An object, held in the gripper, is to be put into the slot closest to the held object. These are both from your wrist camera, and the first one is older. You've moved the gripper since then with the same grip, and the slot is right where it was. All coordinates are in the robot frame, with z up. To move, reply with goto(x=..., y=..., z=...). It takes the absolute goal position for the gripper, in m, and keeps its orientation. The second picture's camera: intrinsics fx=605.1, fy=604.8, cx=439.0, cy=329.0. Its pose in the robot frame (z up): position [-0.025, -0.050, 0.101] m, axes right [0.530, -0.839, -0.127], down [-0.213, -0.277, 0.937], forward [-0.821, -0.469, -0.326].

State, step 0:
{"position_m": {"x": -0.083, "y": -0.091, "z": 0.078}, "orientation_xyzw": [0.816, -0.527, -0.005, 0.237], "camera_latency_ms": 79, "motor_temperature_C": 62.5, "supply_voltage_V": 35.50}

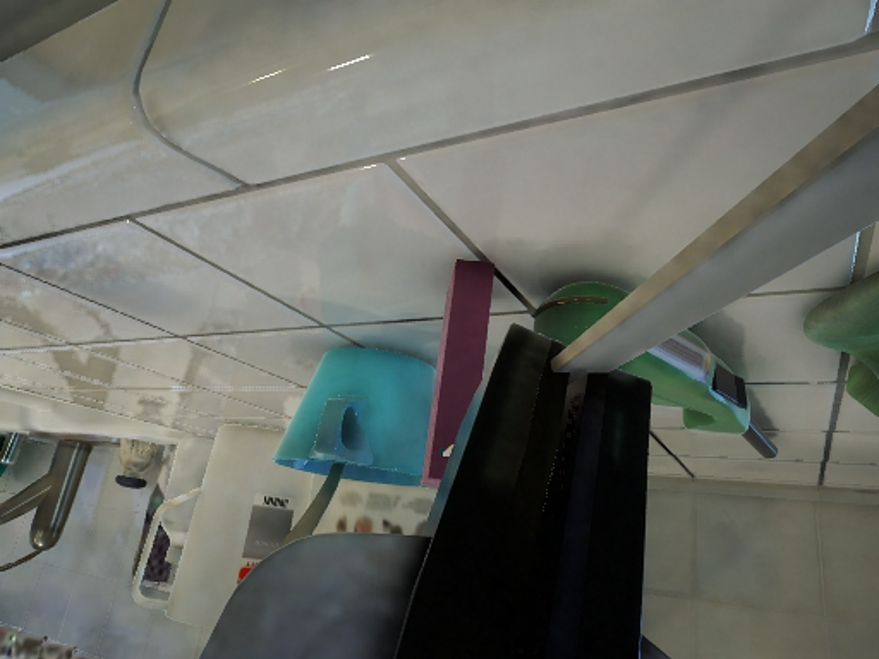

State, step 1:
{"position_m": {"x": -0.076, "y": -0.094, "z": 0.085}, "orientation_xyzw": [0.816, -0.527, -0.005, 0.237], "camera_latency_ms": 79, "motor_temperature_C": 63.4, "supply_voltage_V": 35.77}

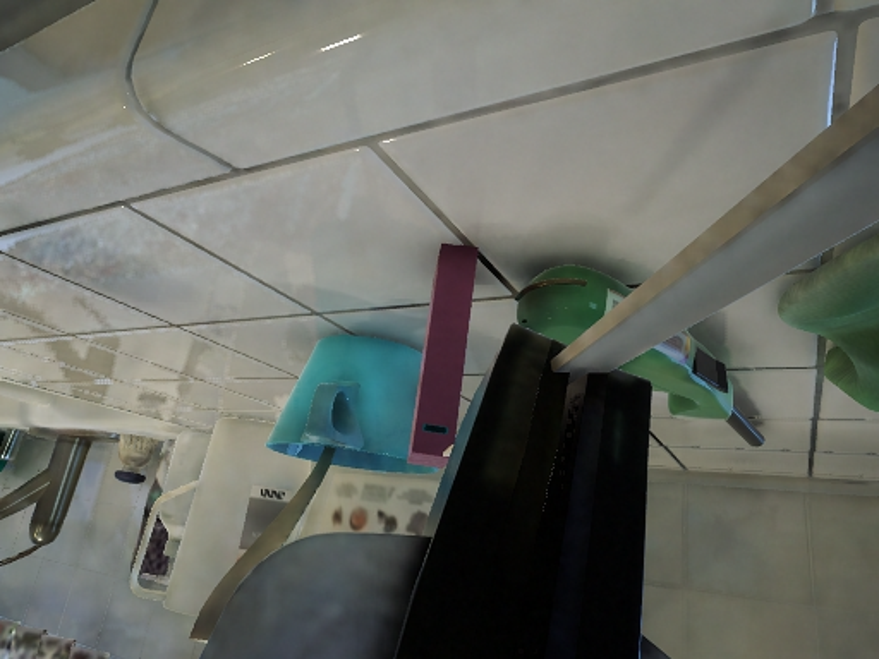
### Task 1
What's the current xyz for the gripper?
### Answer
{"x": -0.076, "y": -0.094, "z": 0.085}
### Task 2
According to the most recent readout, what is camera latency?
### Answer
79 ms
